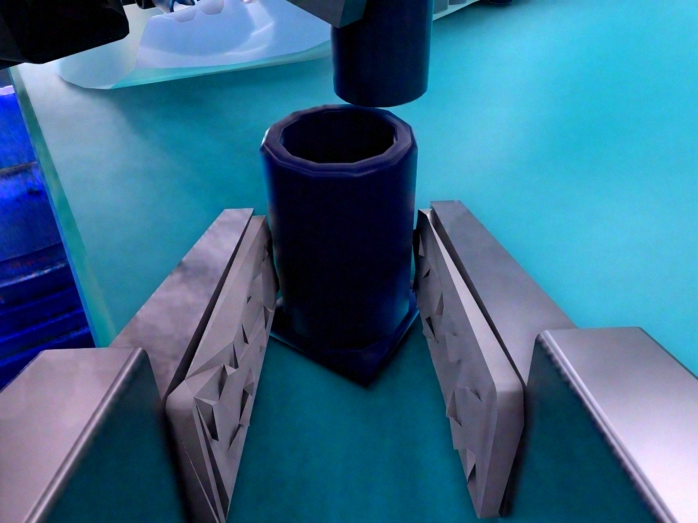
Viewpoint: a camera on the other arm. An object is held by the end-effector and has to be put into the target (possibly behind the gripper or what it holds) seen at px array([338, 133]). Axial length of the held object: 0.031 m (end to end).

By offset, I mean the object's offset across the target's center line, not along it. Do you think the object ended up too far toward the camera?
No
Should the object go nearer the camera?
Yes
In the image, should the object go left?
Yes
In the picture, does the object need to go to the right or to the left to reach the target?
It needs to go to the left.
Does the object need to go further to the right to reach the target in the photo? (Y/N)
N
